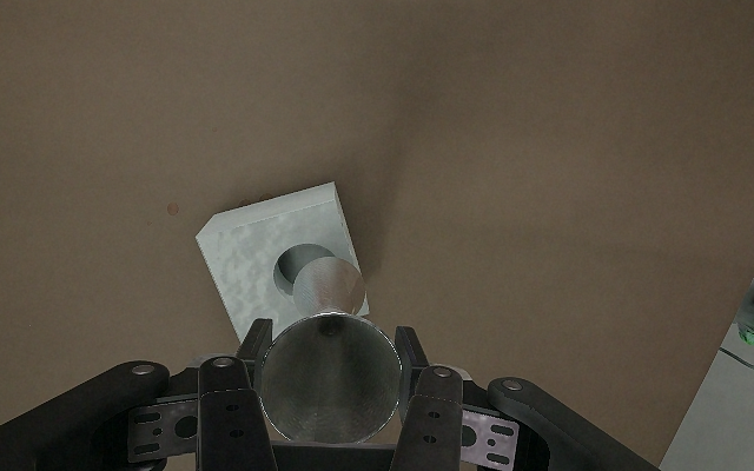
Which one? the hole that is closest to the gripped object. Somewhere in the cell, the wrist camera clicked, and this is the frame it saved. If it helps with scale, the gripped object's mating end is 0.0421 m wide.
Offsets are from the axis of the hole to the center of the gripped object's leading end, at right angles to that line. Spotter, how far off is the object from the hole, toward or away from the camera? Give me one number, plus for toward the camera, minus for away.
+1.5 mm

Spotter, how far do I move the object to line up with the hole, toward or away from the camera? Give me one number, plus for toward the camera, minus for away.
-1.5 mm

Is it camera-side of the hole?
Yes.

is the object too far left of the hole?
no

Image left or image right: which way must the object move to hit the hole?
Image left

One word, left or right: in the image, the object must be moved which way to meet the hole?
left

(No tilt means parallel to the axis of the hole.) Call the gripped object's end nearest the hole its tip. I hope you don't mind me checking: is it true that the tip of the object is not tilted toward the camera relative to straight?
Yes

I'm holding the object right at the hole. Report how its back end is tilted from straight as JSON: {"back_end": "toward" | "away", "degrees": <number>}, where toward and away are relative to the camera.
{"back_end": "toward", "degrees": 12}
